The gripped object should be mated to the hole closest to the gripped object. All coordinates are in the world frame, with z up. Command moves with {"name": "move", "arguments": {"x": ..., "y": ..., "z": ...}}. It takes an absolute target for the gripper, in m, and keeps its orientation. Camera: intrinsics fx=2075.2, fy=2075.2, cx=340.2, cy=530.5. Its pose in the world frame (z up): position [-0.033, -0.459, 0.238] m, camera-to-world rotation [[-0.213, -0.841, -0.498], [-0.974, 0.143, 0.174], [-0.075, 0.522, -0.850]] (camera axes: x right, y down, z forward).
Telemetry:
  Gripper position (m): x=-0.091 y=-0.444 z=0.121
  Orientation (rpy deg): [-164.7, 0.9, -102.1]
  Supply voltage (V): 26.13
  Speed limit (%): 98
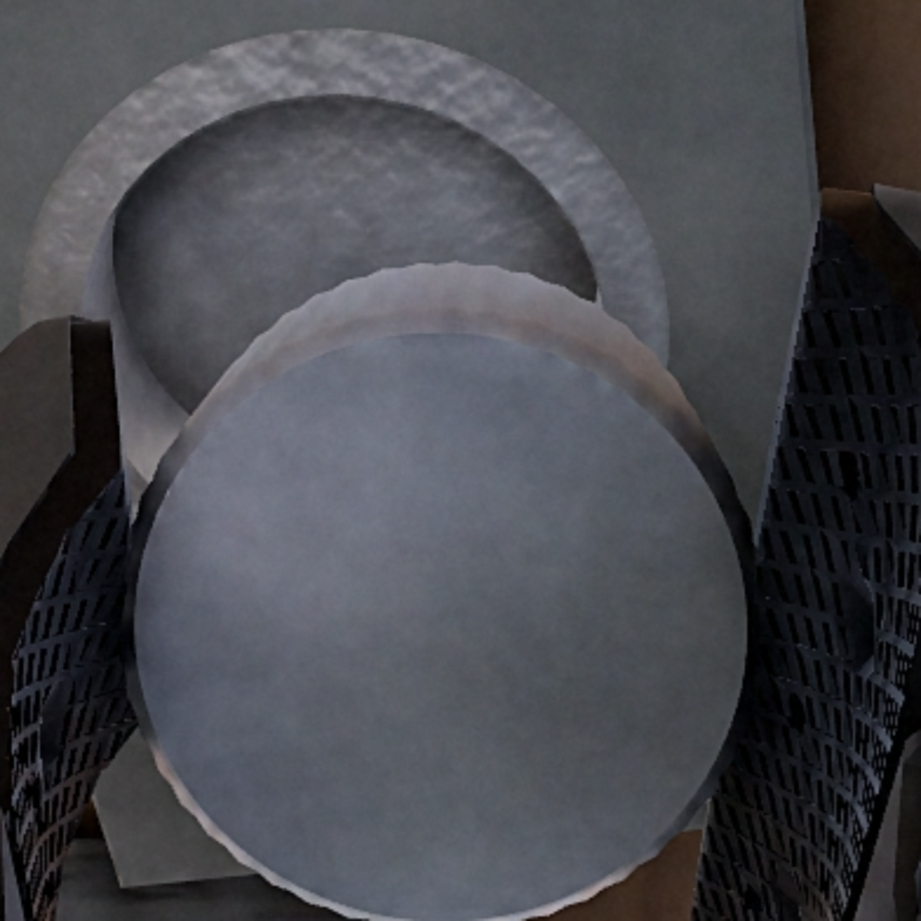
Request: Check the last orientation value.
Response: [-164.7, 0.9, -102.1]
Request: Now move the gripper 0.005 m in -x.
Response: {"name": "move", "arguments": {"x": -0.096, "y": -0.444, "z": 0.121}}
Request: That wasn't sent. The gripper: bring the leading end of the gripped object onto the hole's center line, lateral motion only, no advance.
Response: {"name": "move", "arguments": {"x": -0.088, "y": -0.435, "z": 0.121}}
